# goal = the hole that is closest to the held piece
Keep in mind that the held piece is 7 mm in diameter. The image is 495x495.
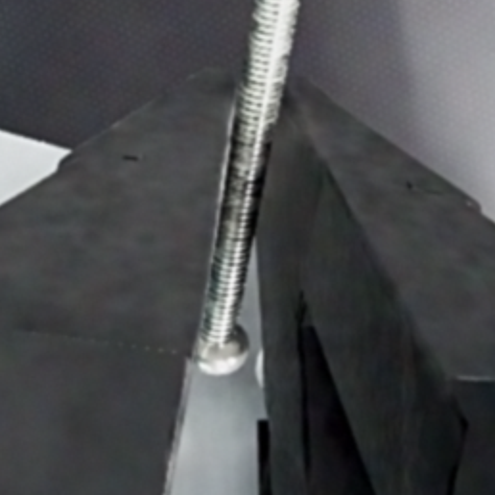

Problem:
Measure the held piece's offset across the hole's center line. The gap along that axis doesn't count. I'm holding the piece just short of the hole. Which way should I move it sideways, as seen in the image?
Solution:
Right.
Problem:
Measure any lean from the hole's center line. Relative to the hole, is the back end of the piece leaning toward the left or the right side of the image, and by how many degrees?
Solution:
Toward the right side, 6 degrees
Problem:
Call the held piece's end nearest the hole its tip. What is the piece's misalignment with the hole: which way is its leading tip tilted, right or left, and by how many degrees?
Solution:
Left, 6 degrees
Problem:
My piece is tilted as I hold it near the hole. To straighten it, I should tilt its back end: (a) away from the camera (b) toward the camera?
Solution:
b
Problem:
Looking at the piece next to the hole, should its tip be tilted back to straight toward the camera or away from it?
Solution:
Its tip should be tilted back away from the camera.
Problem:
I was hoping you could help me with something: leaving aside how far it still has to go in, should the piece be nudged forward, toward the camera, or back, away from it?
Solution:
back
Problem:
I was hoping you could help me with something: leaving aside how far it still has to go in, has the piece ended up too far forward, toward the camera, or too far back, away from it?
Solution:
forward
